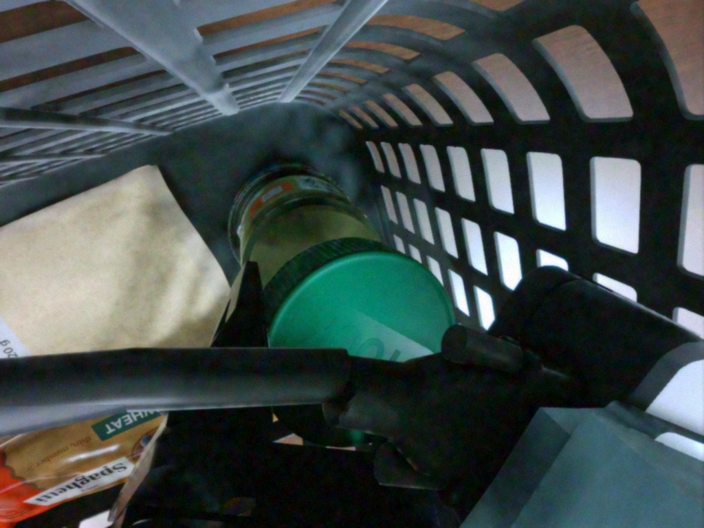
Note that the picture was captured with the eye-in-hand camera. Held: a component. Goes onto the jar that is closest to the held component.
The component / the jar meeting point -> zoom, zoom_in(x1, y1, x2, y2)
zoom_in(180, 148, 560, 528)
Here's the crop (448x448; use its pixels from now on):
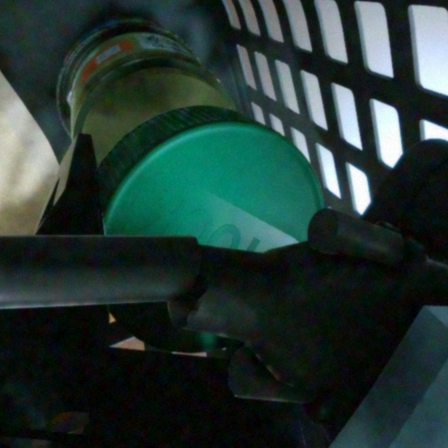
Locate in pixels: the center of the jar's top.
(164, 152)
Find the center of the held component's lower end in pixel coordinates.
(195, 215)
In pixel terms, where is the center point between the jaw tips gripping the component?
(176, 183)
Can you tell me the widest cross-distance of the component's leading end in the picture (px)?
225 px
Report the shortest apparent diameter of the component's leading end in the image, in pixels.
196 px
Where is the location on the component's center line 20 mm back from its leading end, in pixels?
(220, 243)
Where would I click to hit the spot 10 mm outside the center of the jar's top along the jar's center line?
(169, 163)
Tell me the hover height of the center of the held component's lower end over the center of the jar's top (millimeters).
38.5 mm
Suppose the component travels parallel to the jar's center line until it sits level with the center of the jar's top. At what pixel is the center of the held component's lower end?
(172, 162)
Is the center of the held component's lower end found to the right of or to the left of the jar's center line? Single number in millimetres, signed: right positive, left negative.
1.1
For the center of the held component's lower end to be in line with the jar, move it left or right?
left
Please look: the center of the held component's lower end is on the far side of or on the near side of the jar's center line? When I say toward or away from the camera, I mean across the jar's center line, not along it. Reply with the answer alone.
far side
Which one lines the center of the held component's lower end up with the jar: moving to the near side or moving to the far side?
near side
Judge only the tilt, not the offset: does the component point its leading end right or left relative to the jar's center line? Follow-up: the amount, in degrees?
left, 9°
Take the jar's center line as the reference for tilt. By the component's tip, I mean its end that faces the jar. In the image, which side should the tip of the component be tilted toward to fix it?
Right
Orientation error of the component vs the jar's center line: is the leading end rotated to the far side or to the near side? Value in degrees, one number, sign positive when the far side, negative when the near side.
6
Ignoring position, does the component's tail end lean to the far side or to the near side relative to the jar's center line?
near side
